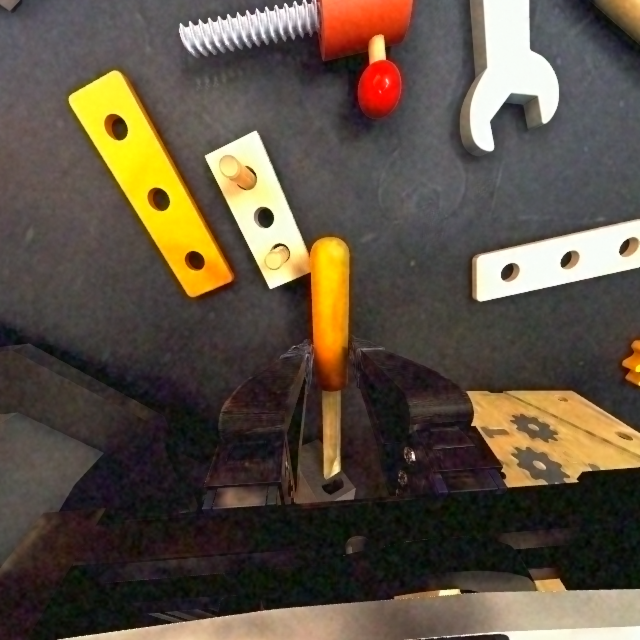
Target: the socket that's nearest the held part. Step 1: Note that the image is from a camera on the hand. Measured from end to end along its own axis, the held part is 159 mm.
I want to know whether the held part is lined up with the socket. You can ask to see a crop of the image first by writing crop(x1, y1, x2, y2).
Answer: crop(270, 400, 370, 500)
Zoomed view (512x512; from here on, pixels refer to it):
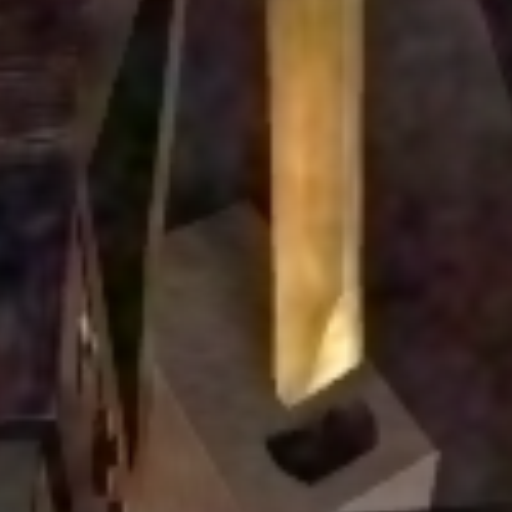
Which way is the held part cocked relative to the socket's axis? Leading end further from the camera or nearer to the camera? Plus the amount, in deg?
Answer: further, 1°
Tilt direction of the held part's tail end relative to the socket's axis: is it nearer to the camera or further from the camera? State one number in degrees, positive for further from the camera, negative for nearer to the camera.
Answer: -1
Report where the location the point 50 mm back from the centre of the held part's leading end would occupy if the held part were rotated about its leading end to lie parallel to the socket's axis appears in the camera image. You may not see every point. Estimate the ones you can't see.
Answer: (355,86)
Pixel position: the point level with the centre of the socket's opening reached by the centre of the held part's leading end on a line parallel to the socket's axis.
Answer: (318,383)
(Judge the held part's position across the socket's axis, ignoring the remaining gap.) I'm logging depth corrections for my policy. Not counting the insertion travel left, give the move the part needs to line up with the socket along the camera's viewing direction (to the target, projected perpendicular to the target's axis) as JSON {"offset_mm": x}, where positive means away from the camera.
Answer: {"offset_mm": -6.7}
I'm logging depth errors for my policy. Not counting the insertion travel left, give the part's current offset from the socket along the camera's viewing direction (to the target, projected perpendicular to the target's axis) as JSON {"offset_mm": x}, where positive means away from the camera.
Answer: {"offset_mm": 6.7}
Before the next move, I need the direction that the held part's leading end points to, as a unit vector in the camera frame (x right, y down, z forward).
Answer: [0.02, 0.94, 0.35]
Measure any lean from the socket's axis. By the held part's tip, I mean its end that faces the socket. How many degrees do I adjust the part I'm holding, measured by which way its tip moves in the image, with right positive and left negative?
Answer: -6°
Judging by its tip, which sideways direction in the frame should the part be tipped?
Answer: Left
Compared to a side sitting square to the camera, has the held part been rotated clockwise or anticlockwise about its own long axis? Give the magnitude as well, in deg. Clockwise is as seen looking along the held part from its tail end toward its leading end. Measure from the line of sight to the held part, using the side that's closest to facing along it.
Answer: anticlockwise, 35°
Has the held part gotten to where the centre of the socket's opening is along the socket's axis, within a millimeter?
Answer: yes
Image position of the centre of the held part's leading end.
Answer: (318,379)
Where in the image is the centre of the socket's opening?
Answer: (320,430)
